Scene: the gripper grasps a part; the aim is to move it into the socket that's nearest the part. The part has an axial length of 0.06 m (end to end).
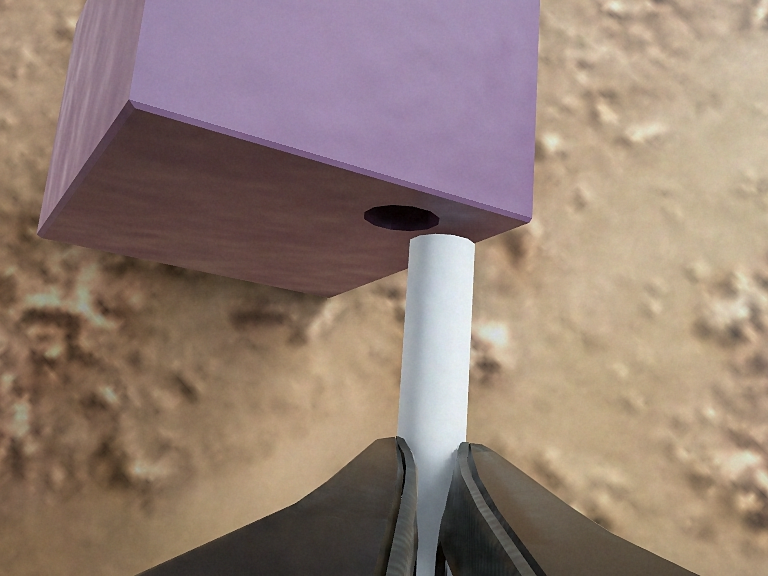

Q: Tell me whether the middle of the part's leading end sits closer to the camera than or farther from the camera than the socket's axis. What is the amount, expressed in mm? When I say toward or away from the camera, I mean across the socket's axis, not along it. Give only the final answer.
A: 0.3 mm farther
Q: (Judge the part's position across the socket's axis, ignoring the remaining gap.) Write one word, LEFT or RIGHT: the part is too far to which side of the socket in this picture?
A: RIGHT
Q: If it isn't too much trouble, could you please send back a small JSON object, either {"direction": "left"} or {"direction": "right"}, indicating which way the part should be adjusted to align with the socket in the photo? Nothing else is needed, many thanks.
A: {"direction": "left"}
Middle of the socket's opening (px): [401, 218]
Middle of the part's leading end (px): [441, 244]
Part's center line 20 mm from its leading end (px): [432, 410]
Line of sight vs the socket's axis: 71°
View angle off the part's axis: 72°
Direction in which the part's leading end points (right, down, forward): [0.07, -0.97, 0.25]
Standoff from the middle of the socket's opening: 2.8 mm
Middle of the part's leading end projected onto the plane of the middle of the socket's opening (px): [443, 222]
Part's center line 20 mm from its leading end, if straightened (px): [431, 410]
